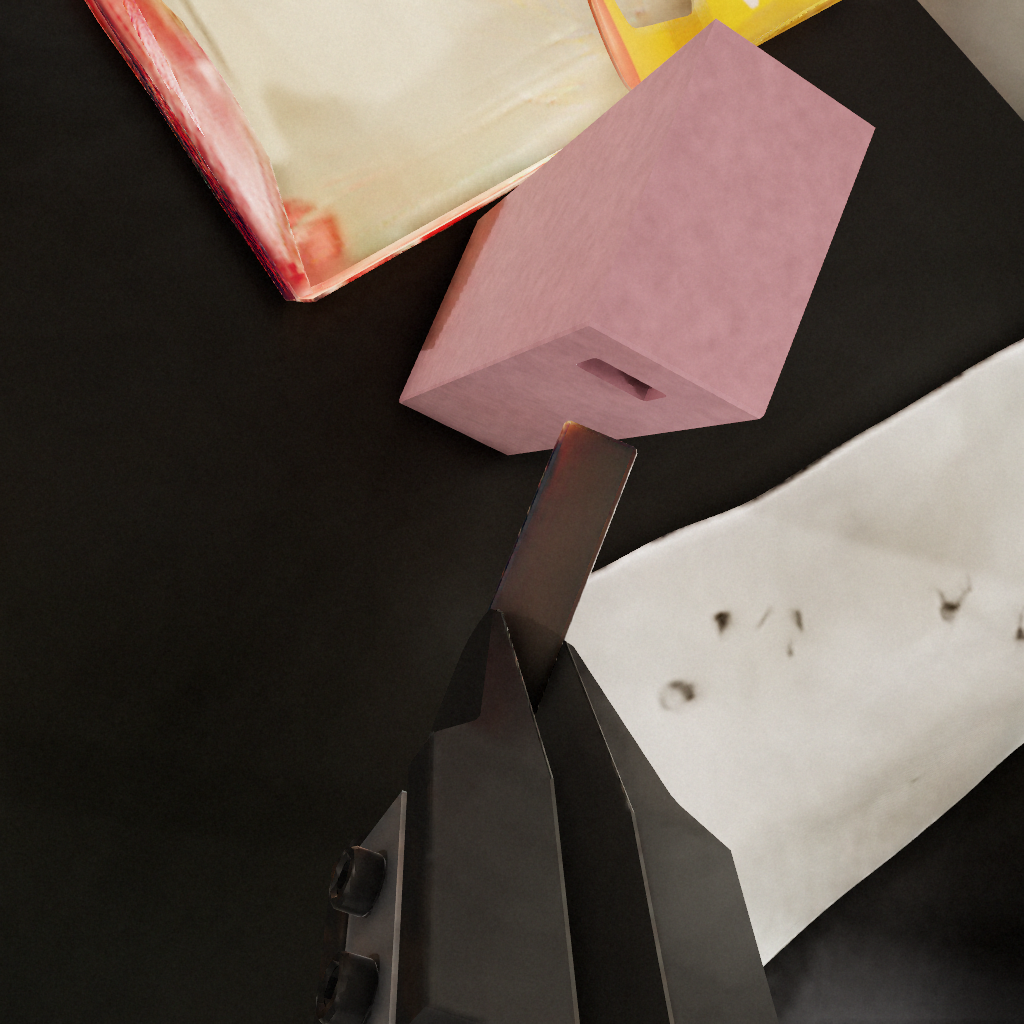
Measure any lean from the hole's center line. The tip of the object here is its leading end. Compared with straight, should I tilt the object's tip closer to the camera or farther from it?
Closer to the camera.

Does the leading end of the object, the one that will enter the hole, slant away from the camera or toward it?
away

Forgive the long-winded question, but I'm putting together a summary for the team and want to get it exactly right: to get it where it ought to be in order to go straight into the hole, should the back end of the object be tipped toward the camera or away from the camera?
Away

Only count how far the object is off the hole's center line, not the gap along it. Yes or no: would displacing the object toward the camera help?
Yes

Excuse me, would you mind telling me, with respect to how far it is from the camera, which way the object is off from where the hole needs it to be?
Too far from the camera

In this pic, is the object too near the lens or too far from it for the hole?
Too far

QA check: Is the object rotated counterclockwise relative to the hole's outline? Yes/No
Yes

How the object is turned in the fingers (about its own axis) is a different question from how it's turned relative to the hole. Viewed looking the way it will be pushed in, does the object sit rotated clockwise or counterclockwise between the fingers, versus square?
counterclockwise

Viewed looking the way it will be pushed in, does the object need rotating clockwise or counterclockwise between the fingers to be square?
clockwise

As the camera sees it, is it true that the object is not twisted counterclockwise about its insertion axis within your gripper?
No
